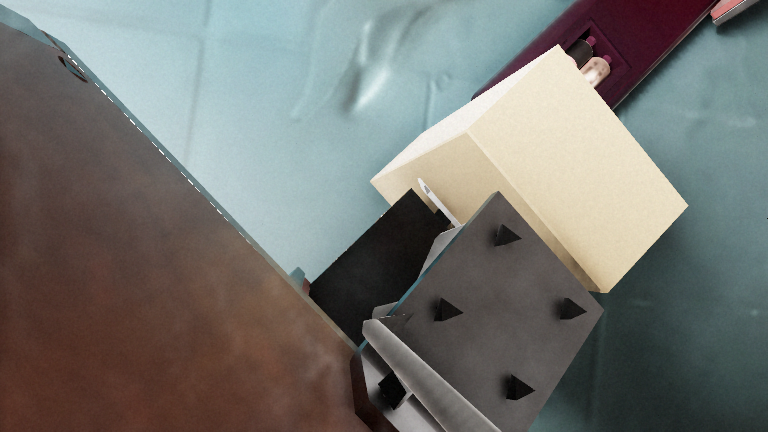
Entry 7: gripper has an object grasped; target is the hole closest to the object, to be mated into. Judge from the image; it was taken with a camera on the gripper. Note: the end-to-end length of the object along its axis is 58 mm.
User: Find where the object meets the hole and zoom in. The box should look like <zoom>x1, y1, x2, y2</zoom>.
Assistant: <zoom>320, 140, 550, 370</zoom>
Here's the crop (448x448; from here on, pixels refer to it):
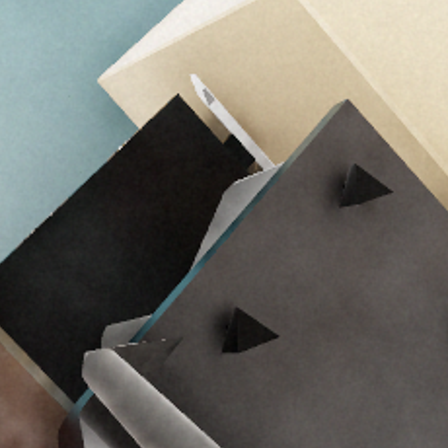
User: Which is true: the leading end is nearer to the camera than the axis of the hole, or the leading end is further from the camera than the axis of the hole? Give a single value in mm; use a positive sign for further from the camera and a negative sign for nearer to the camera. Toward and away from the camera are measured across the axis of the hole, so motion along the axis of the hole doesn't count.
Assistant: -2
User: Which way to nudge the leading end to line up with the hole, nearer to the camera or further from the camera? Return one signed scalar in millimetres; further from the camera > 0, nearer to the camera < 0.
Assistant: 2
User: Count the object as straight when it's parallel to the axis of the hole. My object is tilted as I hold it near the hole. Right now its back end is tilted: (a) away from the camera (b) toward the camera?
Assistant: b
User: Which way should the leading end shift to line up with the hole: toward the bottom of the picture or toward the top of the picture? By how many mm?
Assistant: Down, 3 mm
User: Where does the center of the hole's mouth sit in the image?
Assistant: (259, 157)
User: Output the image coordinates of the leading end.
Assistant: (242, 146)
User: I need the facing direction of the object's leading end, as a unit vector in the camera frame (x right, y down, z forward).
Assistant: [0.70, -0.67, 0.25]
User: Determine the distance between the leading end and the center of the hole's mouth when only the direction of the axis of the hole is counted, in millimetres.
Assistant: 1 mm
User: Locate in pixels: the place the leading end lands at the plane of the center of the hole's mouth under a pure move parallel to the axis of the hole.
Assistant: (248, 141)
